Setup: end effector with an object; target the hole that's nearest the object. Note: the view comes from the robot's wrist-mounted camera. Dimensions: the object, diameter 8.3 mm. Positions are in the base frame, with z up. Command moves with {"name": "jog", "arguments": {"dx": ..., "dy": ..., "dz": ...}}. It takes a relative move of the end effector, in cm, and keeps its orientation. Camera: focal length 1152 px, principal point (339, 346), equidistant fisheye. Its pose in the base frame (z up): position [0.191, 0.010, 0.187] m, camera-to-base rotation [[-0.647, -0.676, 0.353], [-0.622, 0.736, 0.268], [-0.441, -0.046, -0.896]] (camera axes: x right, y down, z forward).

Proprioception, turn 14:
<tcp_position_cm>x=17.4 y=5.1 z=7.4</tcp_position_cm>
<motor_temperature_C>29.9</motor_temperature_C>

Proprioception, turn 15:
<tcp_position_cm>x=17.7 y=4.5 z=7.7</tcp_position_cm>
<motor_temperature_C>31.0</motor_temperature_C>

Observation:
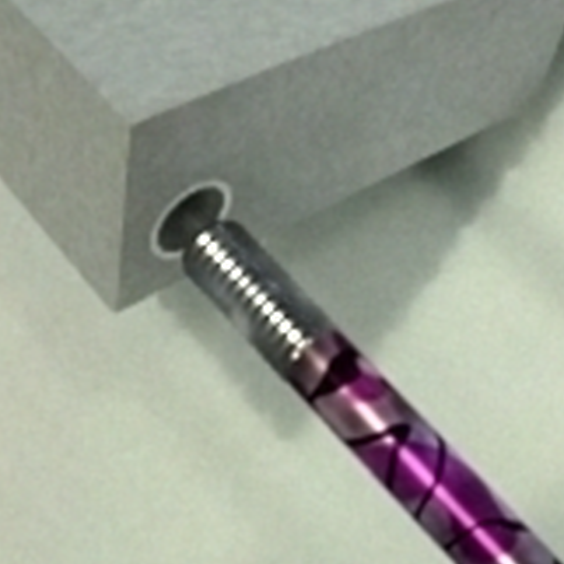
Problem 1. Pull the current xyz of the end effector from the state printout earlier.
x=17.7 y=4.5 z=7.7
